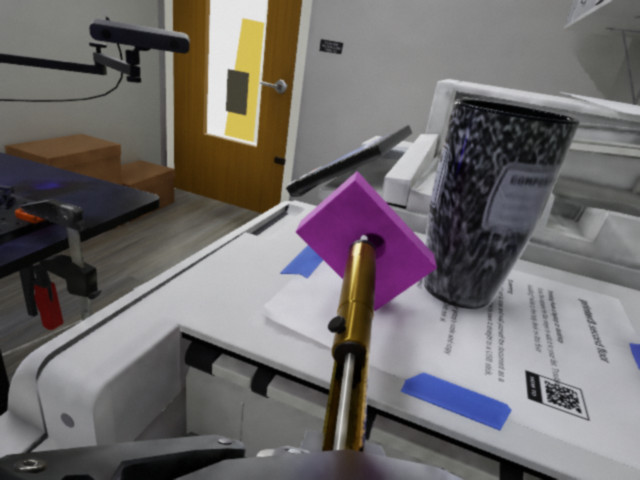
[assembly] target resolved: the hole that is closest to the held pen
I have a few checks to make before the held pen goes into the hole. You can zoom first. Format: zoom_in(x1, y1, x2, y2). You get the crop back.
zoom_in(300, 200, 400, 300)
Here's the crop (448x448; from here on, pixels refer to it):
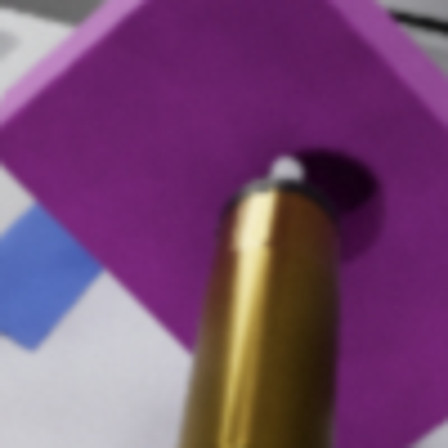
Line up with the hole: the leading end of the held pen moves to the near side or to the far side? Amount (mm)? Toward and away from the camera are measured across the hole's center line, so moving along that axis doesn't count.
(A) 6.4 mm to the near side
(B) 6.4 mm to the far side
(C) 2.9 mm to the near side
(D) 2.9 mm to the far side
B
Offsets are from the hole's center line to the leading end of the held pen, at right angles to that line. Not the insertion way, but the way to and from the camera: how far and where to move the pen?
6.4 mm farther from the camera
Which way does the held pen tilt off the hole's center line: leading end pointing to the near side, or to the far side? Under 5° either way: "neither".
neither
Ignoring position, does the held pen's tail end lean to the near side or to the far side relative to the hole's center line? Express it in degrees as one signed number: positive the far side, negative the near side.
+3
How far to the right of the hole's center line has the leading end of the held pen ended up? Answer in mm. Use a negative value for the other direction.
-5.8
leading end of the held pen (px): (287,171)
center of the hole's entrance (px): (319,209)
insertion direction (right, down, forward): [0.14, -0.41, 0.90]
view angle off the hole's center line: 25°
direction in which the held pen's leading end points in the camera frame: [0.15, -0.45, 0.88]
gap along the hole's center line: 0.4 mm
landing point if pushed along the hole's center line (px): (287,170)
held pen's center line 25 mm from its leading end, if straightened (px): (279,238)
